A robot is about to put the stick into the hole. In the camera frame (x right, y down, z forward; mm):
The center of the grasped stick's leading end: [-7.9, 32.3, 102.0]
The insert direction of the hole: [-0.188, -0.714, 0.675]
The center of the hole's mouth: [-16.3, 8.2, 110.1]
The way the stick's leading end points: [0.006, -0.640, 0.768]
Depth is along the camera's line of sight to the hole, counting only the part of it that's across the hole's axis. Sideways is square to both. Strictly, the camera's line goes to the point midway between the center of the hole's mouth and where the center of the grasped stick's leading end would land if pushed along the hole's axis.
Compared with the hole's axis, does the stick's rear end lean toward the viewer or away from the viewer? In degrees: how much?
6.8 deg toward

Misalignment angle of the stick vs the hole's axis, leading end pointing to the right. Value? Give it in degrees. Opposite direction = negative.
11.1

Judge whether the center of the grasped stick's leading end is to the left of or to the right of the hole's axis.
Right

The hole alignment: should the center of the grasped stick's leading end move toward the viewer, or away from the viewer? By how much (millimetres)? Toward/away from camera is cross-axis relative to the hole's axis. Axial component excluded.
10.6 mm toward
